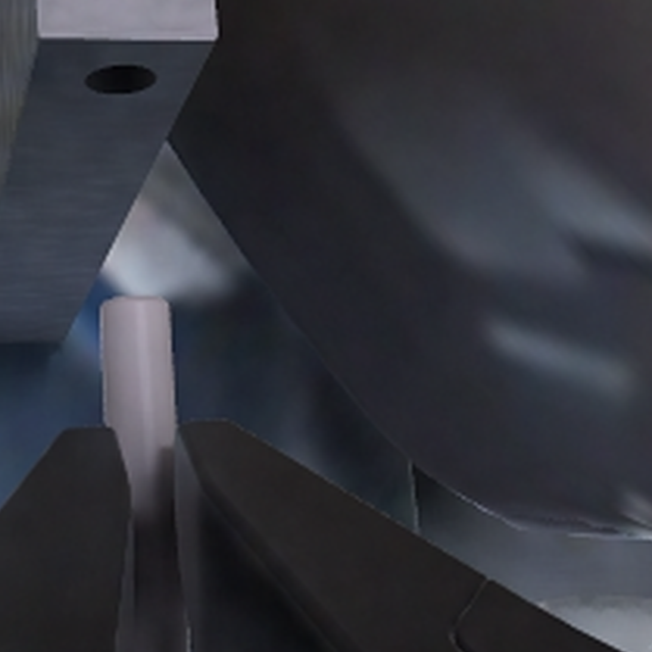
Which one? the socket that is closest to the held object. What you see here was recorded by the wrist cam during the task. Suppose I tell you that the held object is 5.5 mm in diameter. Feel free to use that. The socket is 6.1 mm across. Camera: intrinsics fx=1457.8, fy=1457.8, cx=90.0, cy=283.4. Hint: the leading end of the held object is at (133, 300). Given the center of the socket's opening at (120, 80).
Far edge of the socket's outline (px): (121, 94)
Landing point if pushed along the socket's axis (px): (120, 72)
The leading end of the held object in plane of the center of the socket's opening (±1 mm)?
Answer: No
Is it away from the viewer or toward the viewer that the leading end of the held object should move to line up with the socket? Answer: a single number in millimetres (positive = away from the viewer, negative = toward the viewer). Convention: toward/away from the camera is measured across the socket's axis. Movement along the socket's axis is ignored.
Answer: 1.7
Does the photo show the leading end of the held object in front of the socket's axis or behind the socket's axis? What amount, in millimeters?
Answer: 1.7 mm in front
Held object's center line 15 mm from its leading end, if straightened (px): (144, 487)
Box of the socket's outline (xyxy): [84, 64, 157, 94]
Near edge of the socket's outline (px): (119, 64)
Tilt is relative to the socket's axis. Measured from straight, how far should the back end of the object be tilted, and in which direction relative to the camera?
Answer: 4°, toward the camera
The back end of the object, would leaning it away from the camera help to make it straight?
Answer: No
